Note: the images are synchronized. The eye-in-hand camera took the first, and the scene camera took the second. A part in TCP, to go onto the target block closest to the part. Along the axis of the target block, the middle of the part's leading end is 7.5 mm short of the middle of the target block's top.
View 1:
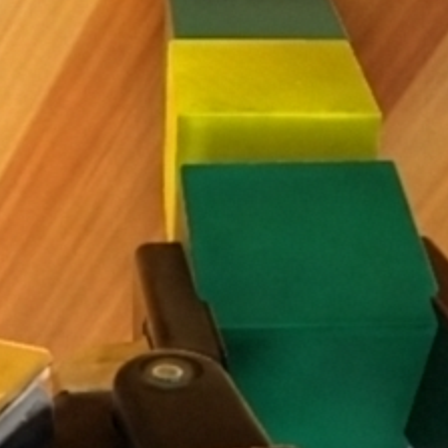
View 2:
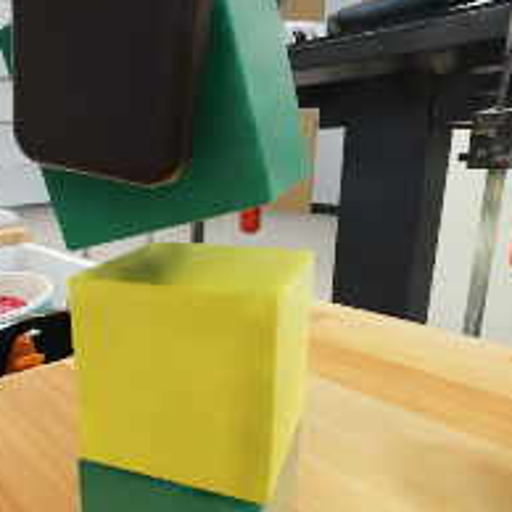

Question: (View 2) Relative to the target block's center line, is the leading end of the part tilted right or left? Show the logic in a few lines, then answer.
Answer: Leading end at (198, 210)
10 mm back along its center line: (180, 142)
If it were straight, that would be at (198, 139)
The difference has a component of 18.1 px left
At about 7.01 px/mm, that's 18.1 / 7.01 = 2.6 mm
Its rear end leans asin(2.6 / 10) = 15° that way, so its leading end points right
Answer: Right

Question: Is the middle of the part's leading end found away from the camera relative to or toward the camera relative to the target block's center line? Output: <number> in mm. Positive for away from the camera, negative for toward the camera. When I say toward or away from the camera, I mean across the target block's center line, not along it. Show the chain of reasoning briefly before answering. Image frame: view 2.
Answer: View 2: leading end at (198, 210), target block at (200, 261)
View 1: leading end at (275, 234), target block at (273, 204)
Let g be the gap along the axis, d the offset away from view 2's camera, and s the offset to the right in view 2
s ≈ -0.4 mm
In view 2 it looks 7.5 mm out along the axis: 0.98 g + 0.22 d = 7.5
In view 1 it looks -0.7 mm across the axis (right is positive): -1.0 d - 0.08 s = -0.7
Solving: g = 7.5 mm, d = 0.7 mm
Answer: 0.7

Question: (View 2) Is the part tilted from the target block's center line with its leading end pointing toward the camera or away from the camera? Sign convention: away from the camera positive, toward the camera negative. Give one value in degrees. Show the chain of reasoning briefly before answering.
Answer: If it were straight, the part would be seen about 83° from end-on
It's seen about 85° from end-on
Its rear end leans 85 - 83 = 2° away from the camera, so its leading end points toward the camera
Answer: -2
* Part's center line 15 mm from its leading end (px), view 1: (292, 315)
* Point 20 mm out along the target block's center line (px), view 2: (201, 121)
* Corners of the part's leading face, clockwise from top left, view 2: (65, 253), (153, 214), (313, 172), (272, 204)
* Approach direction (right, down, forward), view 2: [0.03, 0.95, 0.30]
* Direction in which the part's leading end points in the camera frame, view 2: [0.28, 0.93, 0.23]
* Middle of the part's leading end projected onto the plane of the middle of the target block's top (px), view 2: (198, 260)
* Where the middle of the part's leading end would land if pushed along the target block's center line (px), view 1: (269, 208)
